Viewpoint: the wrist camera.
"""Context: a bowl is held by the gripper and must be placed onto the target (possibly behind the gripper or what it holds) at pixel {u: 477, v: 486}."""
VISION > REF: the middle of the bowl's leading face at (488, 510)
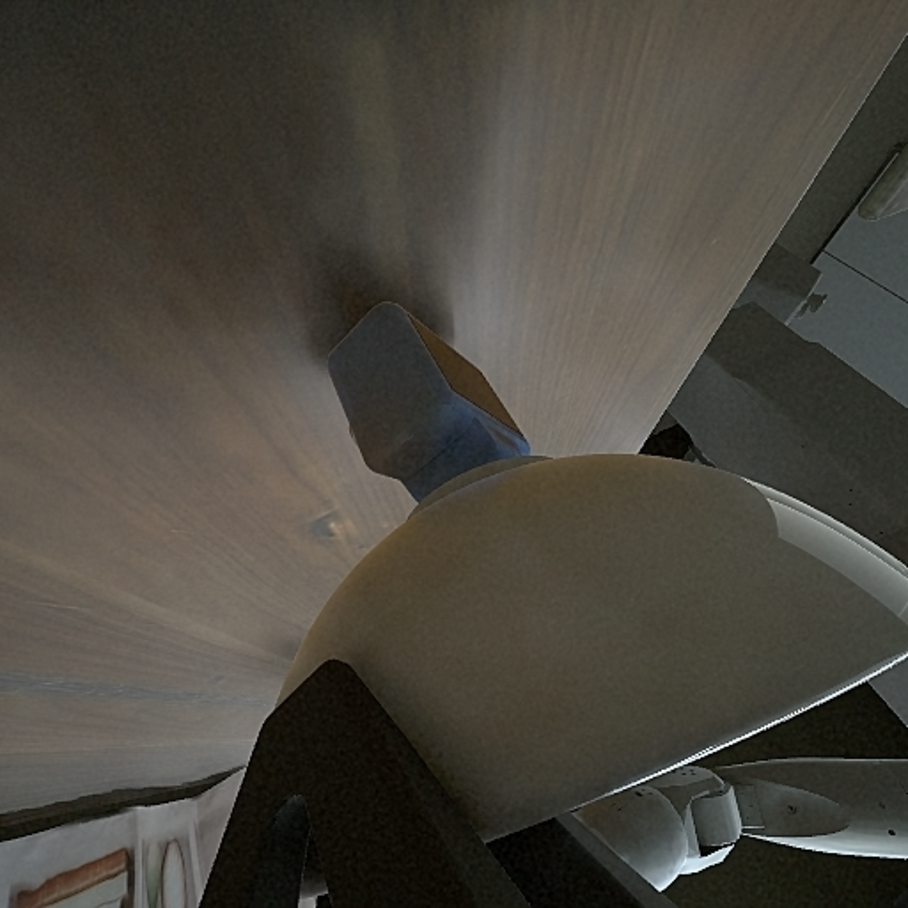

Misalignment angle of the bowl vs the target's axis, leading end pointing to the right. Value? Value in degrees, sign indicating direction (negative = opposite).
+6
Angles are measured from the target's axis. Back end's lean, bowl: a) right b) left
b
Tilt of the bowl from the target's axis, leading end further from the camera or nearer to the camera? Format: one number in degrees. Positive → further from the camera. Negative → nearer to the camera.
+4
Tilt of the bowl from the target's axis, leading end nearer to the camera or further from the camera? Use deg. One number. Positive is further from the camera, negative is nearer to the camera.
+4
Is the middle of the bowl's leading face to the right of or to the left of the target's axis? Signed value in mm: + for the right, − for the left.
-0.6
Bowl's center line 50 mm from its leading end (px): (559, 680)
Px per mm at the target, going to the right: 3.1
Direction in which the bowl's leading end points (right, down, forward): [-0.31, -0.77, 0.55]
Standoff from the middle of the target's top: 8.3 mm
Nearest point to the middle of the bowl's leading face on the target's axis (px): (489, 507)
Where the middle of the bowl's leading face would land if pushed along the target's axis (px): (476, 489)
